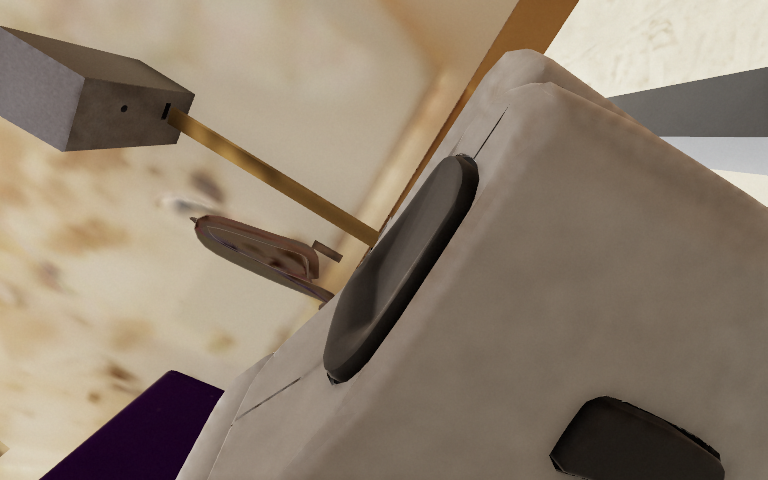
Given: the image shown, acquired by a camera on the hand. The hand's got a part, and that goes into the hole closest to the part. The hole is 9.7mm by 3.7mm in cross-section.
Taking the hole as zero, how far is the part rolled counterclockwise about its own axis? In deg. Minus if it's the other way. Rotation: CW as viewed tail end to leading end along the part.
6.7
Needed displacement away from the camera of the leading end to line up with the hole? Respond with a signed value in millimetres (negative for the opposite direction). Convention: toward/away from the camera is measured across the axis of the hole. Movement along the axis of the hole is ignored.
3.2
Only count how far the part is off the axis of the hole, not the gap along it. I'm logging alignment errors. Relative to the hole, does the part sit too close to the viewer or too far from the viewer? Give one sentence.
It sits too close to the viewer.
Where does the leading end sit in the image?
[171, 115]
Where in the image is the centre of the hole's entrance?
[165, 111]
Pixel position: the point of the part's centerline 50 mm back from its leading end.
[254, 165]
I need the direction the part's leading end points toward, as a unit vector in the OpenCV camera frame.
[-0.85, -0.52, -0.08]
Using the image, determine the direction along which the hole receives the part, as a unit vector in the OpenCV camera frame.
[-0.85, -0.52, -0.09]
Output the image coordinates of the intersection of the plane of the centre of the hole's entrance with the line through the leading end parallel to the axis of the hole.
[162, 110]
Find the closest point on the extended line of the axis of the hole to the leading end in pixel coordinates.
[174, 116]
